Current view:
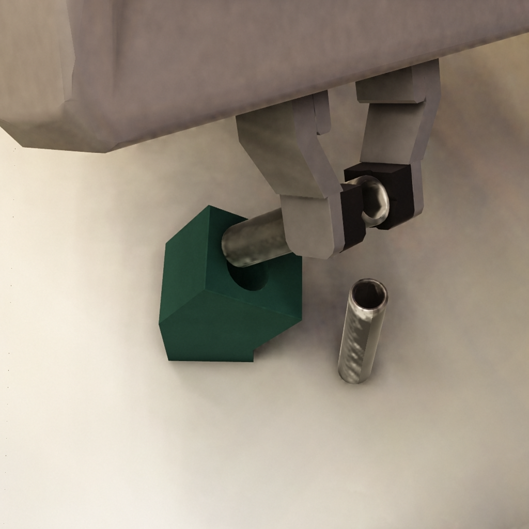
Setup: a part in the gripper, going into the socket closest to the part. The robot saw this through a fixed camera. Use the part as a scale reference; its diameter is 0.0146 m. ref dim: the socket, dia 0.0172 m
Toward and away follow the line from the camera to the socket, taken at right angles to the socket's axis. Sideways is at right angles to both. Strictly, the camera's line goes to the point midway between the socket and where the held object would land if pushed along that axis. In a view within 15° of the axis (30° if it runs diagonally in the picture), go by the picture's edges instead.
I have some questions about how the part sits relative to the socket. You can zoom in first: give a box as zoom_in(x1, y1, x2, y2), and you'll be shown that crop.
zoom_in(170, 170, 320, 320)
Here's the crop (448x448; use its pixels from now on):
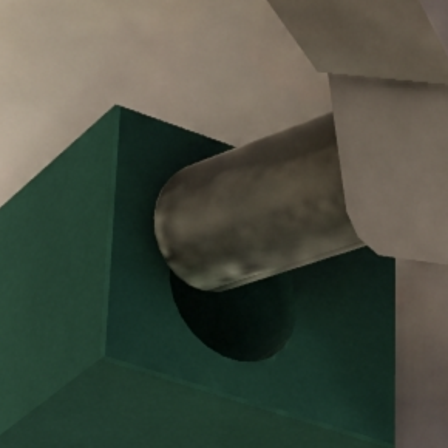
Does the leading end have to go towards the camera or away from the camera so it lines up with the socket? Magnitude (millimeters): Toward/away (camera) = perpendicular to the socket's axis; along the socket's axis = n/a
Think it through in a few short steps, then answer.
Leading end at (203, 229), socket at (233, 291)
Gap along the axis ≈ 2.8 mm
Pushed straight in, it lands at (190, 240)
Its miss has a component of 3.3 px towards the camera
Scale that way ≈ 6.64 px/mm
Offset = 3.3 / 6.64 = 0.5 mm
Answer: Away, 0.5 mm
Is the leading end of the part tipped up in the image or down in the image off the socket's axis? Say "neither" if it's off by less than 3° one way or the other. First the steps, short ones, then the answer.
Leading end at (203, 229)
20 mm back along its center line: (315, 190)
If it were straight, that would be at (300, 153)
The difference has a component of 38.7 px down in the image
At about 9.35 px/mm, that's 38.7 / 9.35 = 4.1 mm
Its rear end leans asin(4.1 / 20) = 12° that way, so its leading end points up in the image
Answer: Up
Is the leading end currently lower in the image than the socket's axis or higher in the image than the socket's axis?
Higher
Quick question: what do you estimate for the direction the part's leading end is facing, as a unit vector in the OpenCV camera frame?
[-0.62, 0.20, 0.76]
